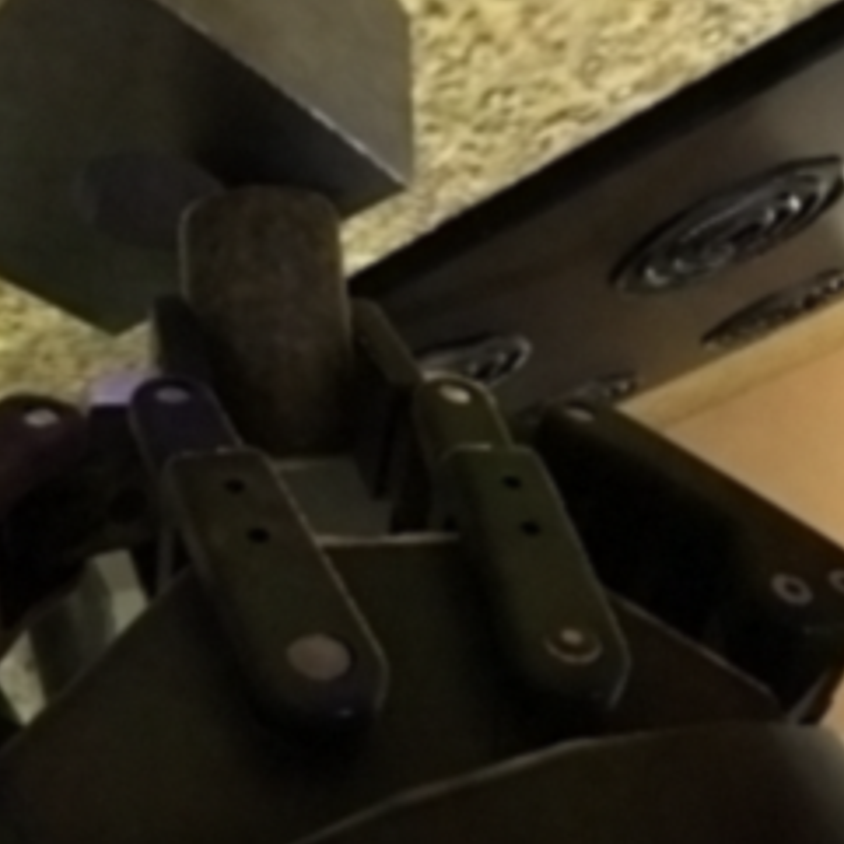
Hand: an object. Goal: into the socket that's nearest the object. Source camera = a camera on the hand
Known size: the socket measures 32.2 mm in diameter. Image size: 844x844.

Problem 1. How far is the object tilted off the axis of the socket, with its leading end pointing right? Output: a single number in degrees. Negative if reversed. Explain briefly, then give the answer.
Leading end at [257, 207]
30 mm back along its center line: [268, 365]
If it were straight, that would be at [239, 346]
The difference has a component of 35.1 px right
At about 5.73 px/mm, that's 35.1 / 5.73 = 6.1 mm
Its back end leans asin(6.1 / 30) = 12° that way, so its leading end points left
Final answer: -12

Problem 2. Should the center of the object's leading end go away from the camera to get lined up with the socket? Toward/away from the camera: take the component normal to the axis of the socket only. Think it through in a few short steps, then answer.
Leading end at [257, 207], socket at [151, 204]
Gap along the axis ≈ 4.2 mm
Pushed straight in, it lands at [259, 189]
Its miss has a component of 31.9 px towards the camera
Scale that way ≈ 3.15 px/mm
Offset = 31.9 / 3.15 = 10.1 mm
Final answer: Yes

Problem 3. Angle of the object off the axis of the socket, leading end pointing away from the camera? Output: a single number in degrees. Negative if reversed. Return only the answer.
-16

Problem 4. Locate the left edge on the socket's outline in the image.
[70, 191]

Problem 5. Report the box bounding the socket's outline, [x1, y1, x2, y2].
[70, 151, 233, 250]

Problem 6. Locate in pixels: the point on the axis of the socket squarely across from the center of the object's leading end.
[148, 221]
